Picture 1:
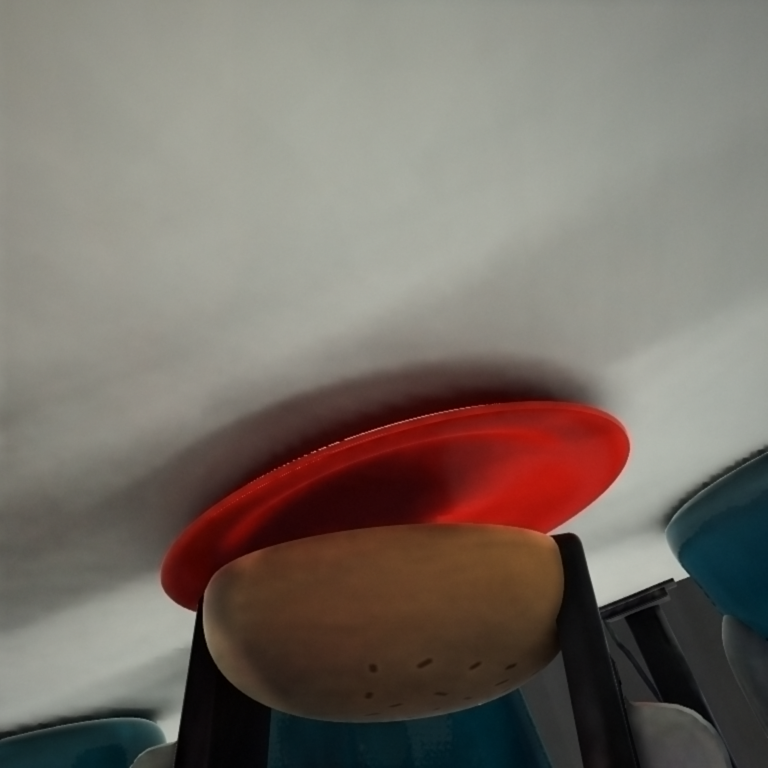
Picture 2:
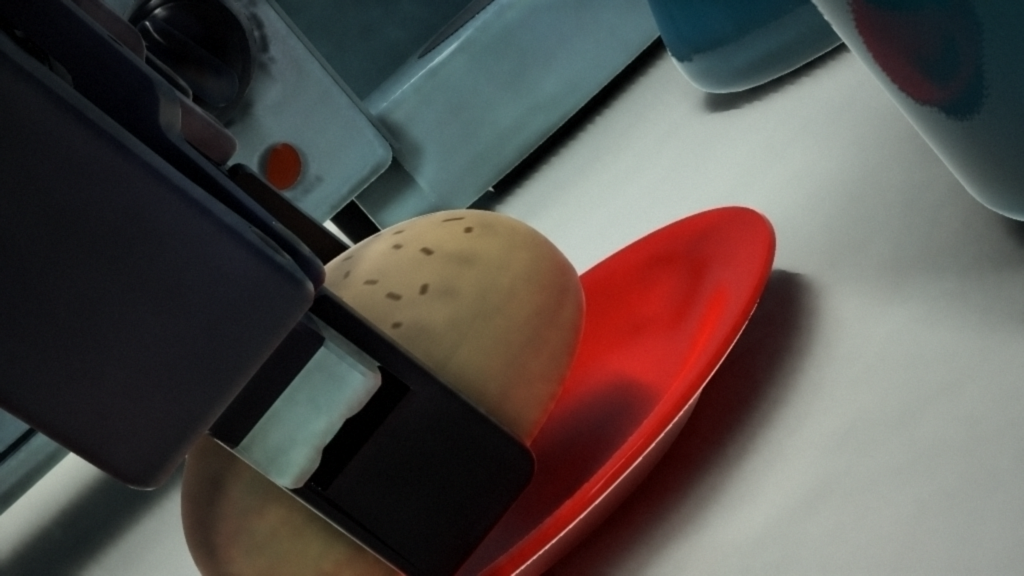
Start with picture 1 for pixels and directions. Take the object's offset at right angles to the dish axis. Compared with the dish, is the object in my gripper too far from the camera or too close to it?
It's too close to the camera.

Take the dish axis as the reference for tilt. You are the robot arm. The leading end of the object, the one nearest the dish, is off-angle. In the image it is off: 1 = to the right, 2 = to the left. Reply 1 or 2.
1

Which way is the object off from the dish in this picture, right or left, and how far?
Left, 4.3 mm
